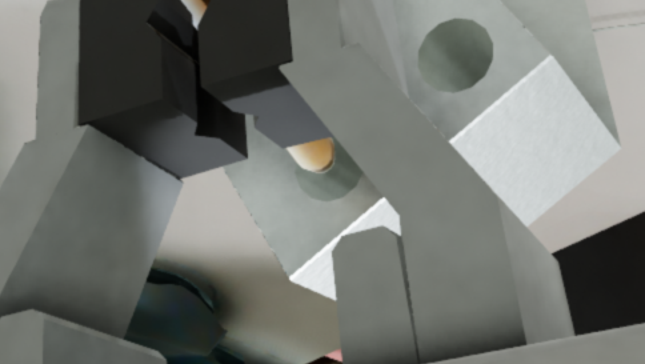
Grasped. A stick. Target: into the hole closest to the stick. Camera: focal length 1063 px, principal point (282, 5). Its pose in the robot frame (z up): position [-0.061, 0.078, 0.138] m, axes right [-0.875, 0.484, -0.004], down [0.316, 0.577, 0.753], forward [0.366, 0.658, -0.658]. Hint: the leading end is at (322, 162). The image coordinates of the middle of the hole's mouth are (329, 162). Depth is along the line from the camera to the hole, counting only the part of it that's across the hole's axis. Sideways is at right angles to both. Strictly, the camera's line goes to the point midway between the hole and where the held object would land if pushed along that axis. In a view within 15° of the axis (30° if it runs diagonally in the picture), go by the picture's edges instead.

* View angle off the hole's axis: 31 degrees
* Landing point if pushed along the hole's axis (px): (329, 166)
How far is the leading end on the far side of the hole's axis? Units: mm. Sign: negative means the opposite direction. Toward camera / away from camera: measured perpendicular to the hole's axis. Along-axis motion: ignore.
-0.3
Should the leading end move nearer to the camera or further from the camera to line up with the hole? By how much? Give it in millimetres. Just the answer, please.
Further, 0.3 mm
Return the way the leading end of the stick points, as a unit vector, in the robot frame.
[0.07, 1.00, 0.06]
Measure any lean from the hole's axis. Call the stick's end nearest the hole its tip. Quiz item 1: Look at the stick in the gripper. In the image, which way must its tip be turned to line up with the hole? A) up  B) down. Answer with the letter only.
A
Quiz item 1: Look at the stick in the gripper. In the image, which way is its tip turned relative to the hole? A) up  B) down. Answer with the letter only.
B
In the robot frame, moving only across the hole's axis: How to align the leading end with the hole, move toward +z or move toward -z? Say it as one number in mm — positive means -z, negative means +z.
0.5
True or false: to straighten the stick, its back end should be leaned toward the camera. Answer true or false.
true
